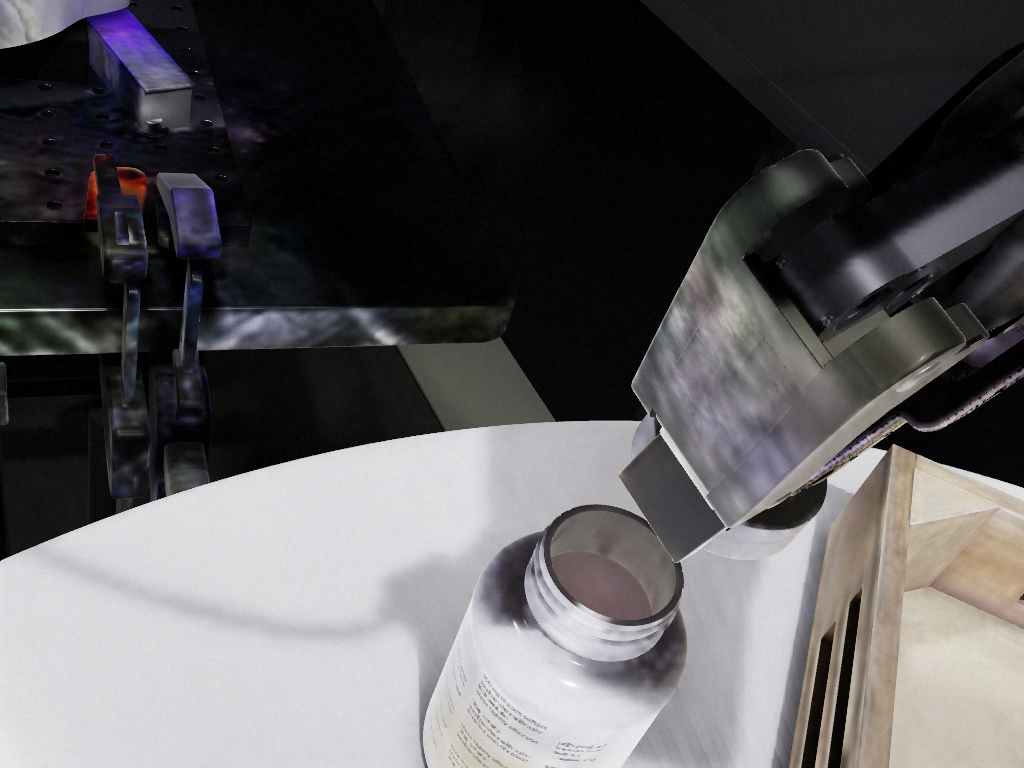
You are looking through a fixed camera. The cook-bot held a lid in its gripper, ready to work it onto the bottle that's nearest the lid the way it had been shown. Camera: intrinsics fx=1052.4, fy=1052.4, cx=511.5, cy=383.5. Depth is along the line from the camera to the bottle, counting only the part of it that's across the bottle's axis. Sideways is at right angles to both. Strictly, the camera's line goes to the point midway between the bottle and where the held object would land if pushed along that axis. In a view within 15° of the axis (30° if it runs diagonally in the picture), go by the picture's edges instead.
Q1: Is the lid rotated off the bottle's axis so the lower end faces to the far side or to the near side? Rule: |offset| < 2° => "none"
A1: Far side
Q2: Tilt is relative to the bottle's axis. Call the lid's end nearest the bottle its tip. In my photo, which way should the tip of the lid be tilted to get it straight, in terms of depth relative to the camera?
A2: Toward the camera
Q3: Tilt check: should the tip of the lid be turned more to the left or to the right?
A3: right
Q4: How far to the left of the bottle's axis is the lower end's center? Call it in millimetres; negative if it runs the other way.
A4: -10.5
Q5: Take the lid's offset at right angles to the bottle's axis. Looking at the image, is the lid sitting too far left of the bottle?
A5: No
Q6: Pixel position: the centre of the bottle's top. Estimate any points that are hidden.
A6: (614, 562)
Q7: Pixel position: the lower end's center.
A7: (717, 477)
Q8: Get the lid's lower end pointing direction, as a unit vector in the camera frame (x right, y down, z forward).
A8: [-0.32, 0.62, 0.72]
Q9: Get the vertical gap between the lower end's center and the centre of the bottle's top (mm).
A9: 36.4 mm
